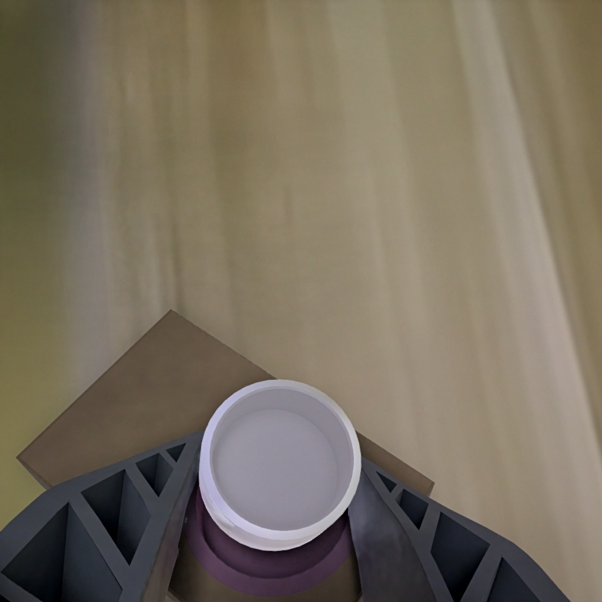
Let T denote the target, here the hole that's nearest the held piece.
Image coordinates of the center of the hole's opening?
(272, 497)

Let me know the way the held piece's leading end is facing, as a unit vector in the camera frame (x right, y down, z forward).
[-0.16, 0.46, 0.88]

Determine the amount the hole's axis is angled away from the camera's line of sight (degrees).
20°

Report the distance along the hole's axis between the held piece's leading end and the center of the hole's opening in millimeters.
6.2 mm

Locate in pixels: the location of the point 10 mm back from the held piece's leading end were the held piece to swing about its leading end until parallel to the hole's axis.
(269, 452)

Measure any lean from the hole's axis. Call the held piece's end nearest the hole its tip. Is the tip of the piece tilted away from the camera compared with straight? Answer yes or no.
yes

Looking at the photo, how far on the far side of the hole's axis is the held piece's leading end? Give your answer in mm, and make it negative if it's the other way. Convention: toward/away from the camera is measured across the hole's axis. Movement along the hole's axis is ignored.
2.2

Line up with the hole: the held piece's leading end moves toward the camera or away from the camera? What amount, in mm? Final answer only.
Toward, 2.2 mm

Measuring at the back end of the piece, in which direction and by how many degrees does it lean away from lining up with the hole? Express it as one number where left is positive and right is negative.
-9°

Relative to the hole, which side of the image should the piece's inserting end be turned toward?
Right

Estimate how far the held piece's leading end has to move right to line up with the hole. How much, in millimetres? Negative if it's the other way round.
-0.6

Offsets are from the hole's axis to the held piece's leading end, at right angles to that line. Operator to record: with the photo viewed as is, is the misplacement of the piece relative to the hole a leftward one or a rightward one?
Rightward
